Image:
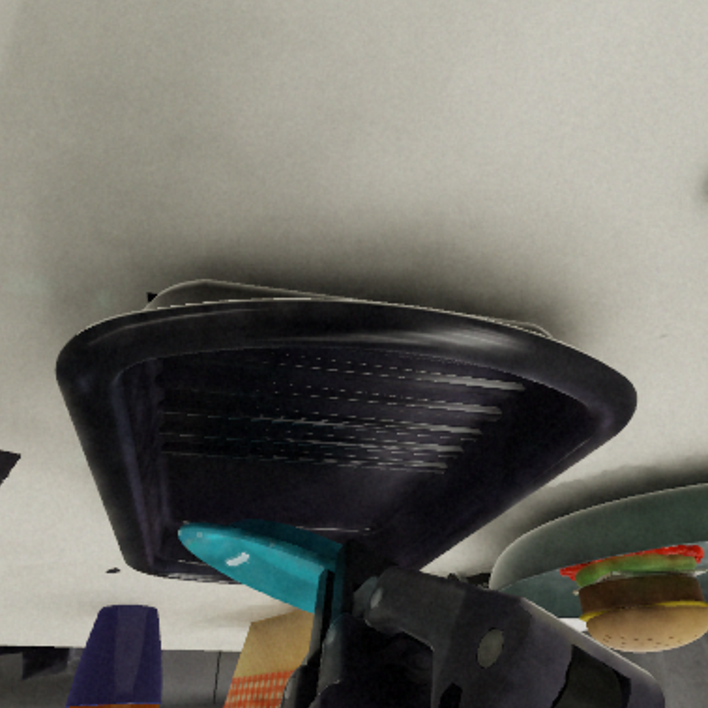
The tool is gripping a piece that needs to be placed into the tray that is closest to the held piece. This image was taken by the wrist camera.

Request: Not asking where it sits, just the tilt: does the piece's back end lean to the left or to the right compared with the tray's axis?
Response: left
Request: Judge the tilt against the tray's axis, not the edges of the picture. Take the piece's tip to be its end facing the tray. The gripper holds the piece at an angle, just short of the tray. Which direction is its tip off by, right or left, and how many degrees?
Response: Right, 21 degrees
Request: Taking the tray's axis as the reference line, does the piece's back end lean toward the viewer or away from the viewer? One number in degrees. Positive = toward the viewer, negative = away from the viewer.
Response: 1
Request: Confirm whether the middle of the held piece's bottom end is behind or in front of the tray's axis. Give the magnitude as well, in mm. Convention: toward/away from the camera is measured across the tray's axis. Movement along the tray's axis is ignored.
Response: Can't tell exactly from this view: somewhere between 2.0 mm in front and 9.0 mm behind. I'd look again from closer, or from another side.
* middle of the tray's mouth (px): [312, 518]
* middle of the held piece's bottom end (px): [313, 557]
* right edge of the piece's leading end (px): [396, 588]
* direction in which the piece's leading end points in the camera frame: [0.32, -0.79, 0.52]
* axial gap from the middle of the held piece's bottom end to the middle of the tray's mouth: 14.7 mm
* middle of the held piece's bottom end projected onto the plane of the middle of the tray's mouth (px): [313, 520]
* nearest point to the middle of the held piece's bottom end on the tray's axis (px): [312, 556]
